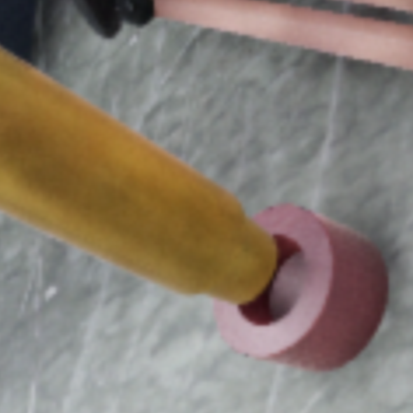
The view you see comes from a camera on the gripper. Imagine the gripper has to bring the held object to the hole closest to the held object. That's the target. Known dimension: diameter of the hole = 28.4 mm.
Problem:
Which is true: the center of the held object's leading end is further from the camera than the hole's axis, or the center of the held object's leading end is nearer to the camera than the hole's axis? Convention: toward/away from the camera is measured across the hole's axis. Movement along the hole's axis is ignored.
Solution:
nearer
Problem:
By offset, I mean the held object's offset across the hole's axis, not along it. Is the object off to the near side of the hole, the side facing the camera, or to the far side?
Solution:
near
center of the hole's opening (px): [269, 279]
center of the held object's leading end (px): [245, 266]
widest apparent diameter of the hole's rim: 94 px
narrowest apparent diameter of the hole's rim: 67 px
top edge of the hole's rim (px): [285, 235]
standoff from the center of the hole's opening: 21.8 mm
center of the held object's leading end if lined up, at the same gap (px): [225, 264]
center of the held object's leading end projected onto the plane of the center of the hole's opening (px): [289, 281]
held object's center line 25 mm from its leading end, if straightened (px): [188, 245]
